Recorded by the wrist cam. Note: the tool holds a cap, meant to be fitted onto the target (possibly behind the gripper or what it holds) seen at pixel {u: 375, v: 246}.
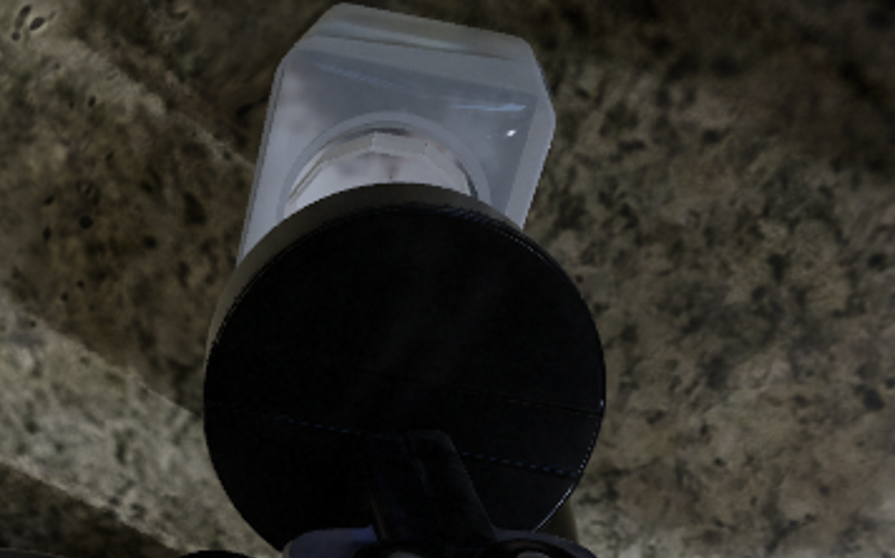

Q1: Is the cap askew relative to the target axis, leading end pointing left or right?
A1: left

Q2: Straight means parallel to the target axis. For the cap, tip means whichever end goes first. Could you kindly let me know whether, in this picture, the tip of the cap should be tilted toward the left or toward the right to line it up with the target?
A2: The tip should be tilted toward the right.

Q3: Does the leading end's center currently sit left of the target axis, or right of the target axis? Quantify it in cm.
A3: 0.81 cm right

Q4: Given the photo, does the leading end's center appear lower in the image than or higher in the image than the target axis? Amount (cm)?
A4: 1.59 cm higher

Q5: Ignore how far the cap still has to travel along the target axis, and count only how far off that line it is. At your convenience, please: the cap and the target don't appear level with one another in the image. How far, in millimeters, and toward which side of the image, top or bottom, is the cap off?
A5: Toward the top, 15.9 mm

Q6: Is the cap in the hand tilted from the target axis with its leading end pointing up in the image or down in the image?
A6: down

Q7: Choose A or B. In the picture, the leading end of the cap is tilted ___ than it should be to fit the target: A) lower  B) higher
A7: A

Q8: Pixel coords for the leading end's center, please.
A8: (384, 365)

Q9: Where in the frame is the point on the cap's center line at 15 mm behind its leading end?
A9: (396, 396)

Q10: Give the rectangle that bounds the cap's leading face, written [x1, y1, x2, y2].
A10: [205, 181, 569, 528]

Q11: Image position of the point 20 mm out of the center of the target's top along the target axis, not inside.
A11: (369, 270)

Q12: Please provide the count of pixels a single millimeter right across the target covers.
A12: 4.1

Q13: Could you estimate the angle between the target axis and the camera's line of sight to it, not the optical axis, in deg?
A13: 16

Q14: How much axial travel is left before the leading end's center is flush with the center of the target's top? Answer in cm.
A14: 12.25 cm

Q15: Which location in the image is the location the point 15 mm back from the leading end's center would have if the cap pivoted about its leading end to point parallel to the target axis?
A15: (378, 402)

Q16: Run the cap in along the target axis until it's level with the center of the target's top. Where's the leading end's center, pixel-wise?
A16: (415, 184)
